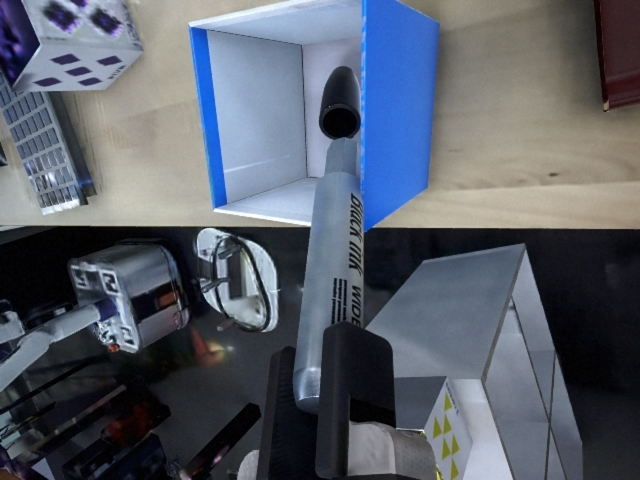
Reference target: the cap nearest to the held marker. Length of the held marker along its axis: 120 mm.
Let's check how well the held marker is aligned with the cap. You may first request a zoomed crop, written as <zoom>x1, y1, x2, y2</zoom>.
<zoom>250, 60, 440, 250</zoom>
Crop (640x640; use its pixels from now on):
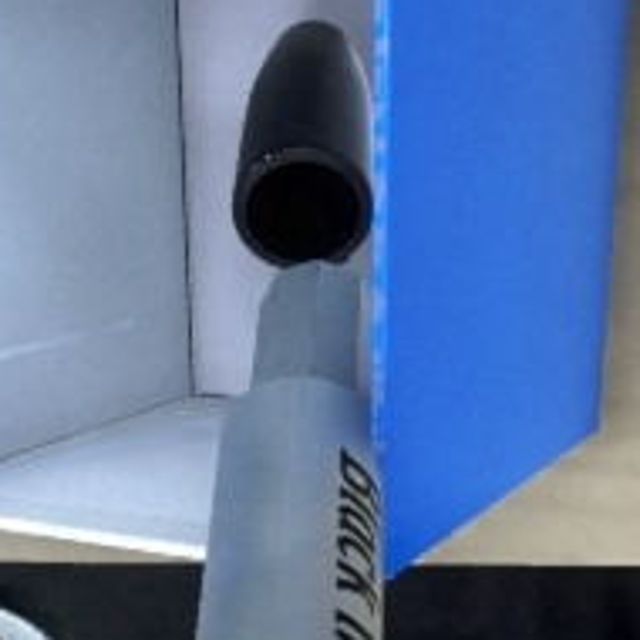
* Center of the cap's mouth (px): [302, 213]
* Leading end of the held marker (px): [316, 307]
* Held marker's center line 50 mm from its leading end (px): [301, 564]
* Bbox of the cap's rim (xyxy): [245, 161, 359, 261]
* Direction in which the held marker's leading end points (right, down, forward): [0.08, -0.76, 0.64]
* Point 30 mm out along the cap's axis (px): [293, 334]
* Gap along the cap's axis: 22.7 mm
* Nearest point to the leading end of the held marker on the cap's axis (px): [295, 302]
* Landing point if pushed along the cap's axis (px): [321, 217]
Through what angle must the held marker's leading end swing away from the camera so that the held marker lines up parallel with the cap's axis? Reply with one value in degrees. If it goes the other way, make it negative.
0
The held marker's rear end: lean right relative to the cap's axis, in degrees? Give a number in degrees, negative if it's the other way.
0
